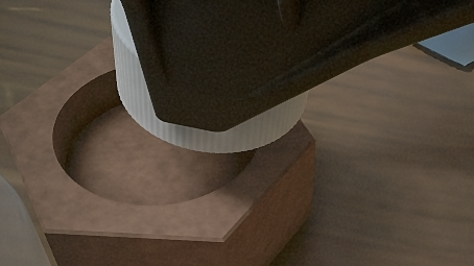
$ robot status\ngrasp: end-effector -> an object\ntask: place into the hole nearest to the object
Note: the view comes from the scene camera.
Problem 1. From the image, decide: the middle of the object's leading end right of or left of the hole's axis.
right
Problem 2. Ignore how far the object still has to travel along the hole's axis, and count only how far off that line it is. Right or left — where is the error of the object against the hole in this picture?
Right
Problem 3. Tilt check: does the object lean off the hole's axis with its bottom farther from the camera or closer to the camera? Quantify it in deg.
farther, 2°
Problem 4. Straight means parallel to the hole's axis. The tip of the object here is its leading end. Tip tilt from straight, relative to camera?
2° away from the camera.
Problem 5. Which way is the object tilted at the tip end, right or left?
Left
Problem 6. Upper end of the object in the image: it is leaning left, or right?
right
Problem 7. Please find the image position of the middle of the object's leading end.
(215, 83)
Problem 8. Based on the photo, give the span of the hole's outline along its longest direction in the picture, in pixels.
209 px
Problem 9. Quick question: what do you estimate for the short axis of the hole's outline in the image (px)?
143 px
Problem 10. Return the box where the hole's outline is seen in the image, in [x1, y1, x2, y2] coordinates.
[52, 61, 261, 205]
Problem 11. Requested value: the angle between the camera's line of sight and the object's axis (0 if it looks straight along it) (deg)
46°
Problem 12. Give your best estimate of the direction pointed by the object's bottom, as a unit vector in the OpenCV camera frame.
[-0.22, 0.58, 0.78]
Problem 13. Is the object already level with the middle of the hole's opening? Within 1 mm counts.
no
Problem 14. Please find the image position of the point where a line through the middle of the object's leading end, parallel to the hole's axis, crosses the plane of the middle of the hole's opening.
(219, 131)
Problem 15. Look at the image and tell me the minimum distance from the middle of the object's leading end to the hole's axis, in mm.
12.5 mm
